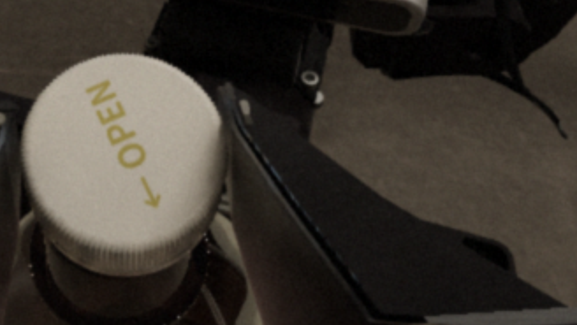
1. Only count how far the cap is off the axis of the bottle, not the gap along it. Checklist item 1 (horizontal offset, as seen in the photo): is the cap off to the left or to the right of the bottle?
Right

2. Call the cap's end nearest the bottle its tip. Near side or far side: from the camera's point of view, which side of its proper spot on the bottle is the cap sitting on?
Far side

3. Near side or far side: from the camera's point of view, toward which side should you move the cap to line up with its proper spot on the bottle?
Near side

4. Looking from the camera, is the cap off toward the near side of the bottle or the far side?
Far side

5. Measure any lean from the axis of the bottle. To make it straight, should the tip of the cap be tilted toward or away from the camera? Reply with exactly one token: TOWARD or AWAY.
TOWARD
